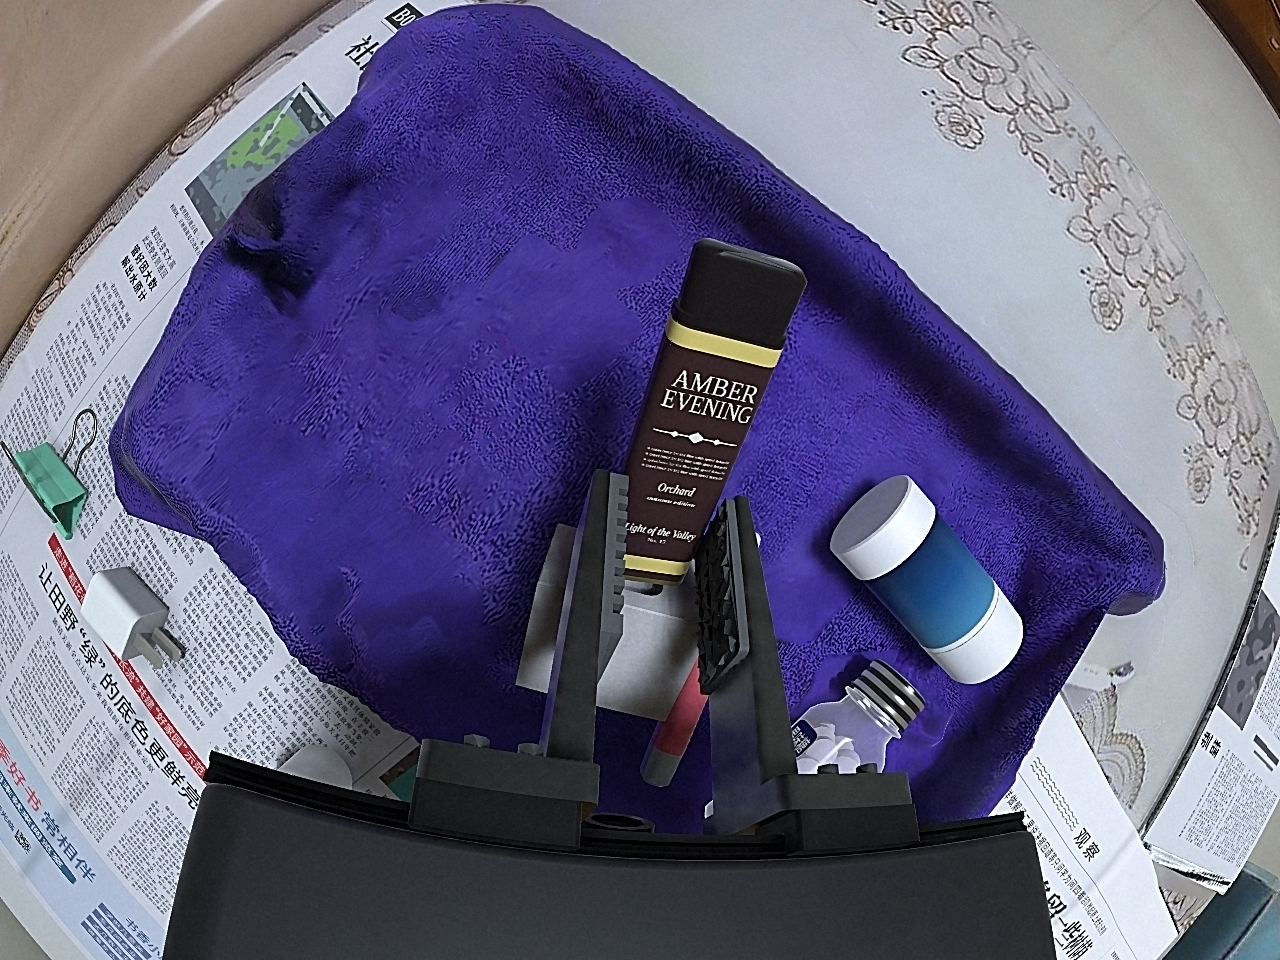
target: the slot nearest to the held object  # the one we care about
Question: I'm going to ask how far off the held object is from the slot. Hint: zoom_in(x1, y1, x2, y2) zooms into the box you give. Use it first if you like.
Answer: zoom_in(460, 230, 860, 630)
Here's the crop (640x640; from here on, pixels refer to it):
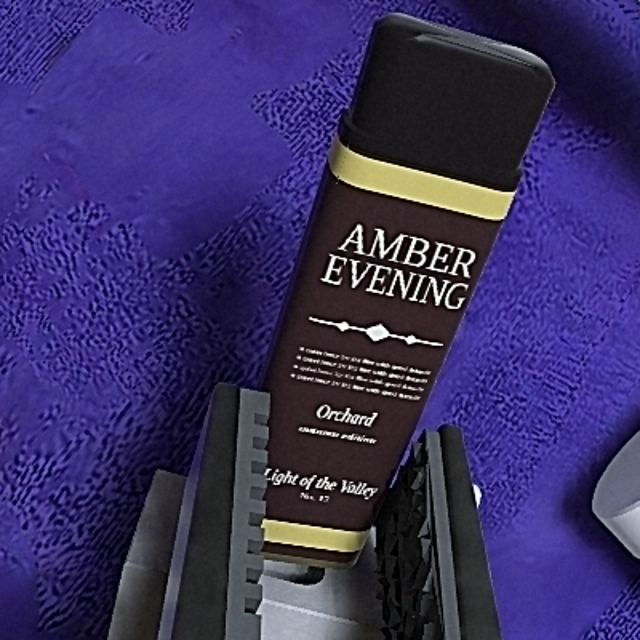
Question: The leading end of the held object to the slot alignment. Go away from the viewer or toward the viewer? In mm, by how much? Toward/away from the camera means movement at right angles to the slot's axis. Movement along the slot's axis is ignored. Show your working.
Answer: Leading end at (285, 541), slot at (252, 547)
Gap along the axis ≈ 2.1 mm
Pushed straight in, it lands at (282, 551)
Its miss has a component of 6.0 px away from the viewer
Scale that way ≈ 3.91 px/mm
Offset = 6.0 / 3.91 = 1.5 mm
Answer: 1.5 mm toward
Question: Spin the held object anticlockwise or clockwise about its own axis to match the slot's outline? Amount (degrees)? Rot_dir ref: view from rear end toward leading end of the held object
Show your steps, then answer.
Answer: Across its leading end, its midline runs from (214, 531) to (354, 551)
Matched to the slot, that would run from (215, 522) to (354, 560)
So it's rolled about 10° anticlockwise
Answer: 10° clockwise
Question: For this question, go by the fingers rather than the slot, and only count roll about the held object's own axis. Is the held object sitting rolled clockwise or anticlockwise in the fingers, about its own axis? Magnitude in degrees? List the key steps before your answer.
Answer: Across its leading end, its midline runs from (214, 531) to (354, 551)
Square in the fingers, that would run from (214, 529) to (354, 553)
So it's rolled about 2° anticlockwise
Answer: 2° anticlockwise
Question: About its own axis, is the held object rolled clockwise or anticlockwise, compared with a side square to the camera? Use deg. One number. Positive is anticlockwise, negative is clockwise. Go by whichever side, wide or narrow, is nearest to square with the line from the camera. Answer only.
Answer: 18
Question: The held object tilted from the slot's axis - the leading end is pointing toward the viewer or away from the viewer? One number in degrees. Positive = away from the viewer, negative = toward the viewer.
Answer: 5
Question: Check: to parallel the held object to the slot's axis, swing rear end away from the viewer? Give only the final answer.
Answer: Yes
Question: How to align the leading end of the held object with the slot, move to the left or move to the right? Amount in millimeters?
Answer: 4.6 mm left
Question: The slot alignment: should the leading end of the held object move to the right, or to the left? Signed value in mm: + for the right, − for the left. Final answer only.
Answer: -4.6
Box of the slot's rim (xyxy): [177, 512, 325, 584]
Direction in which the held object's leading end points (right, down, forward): [-0.26, 0.78, 0.57]
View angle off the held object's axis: 48°
